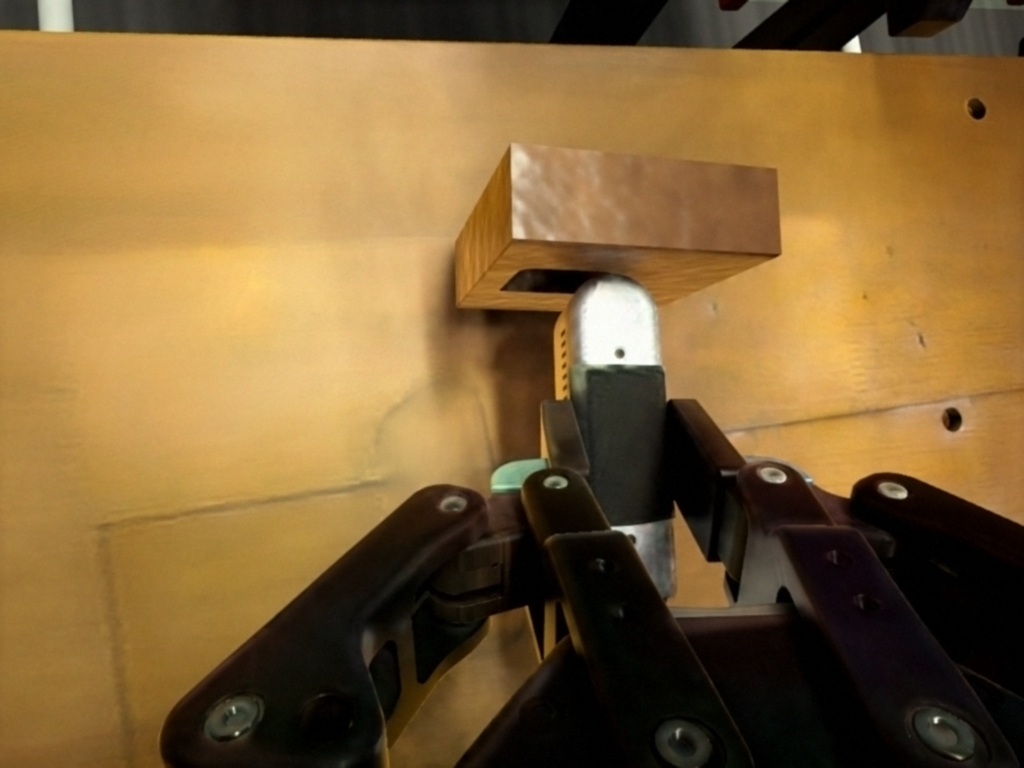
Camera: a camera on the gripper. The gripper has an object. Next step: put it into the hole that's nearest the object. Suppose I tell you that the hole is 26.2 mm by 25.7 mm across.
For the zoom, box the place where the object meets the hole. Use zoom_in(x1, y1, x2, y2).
zoom_in(390, 130, 830, 570)
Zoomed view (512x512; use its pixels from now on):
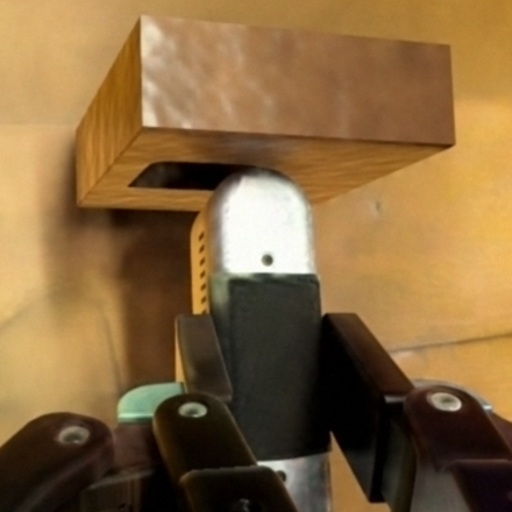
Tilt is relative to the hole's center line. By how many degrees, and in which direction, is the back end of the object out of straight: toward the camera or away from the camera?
5°, toward the camera
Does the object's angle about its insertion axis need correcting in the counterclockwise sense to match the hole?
No.
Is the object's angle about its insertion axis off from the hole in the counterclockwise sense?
Yes.
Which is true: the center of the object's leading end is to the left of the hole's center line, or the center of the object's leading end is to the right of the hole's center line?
right
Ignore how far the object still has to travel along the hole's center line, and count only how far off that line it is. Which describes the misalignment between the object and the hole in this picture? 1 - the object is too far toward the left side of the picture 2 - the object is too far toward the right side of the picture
2
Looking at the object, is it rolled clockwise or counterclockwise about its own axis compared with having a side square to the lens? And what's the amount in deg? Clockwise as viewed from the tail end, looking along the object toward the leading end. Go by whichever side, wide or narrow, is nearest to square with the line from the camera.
clockwise, 15 deg
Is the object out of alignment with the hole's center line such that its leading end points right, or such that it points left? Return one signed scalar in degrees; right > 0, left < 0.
-1
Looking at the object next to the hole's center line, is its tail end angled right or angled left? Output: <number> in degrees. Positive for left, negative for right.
-1
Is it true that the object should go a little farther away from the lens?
Yes
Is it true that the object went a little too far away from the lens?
No
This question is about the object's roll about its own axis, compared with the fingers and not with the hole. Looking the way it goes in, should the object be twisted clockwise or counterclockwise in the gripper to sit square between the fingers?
It should be twisted counterclockwise in the gripper.
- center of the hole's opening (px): [191, 177]
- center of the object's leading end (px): [247, 180]
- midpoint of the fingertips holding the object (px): [264, 354]
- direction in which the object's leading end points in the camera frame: [-0.03, -0.98, 0.18]
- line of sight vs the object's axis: 72 deg
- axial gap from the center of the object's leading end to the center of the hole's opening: 2 mm
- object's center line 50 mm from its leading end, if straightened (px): [254, 399]
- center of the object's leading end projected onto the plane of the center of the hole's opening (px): [246, 172]
